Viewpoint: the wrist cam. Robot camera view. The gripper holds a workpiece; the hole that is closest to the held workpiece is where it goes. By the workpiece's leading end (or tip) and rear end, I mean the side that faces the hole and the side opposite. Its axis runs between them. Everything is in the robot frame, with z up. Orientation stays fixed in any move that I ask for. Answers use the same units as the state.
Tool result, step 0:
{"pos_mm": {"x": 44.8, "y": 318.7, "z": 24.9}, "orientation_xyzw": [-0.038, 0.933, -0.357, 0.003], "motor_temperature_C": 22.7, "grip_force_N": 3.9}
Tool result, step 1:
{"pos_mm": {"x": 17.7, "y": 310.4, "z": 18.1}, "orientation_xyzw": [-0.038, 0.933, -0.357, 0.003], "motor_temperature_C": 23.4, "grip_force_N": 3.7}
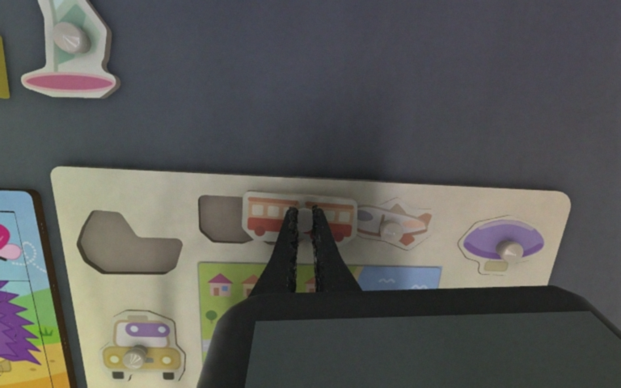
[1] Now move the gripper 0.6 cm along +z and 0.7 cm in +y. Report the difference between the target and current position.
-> {"x": 0.0, "y": 7.0, "z": 6.0}

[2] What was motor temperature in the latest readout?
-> 23.4 C
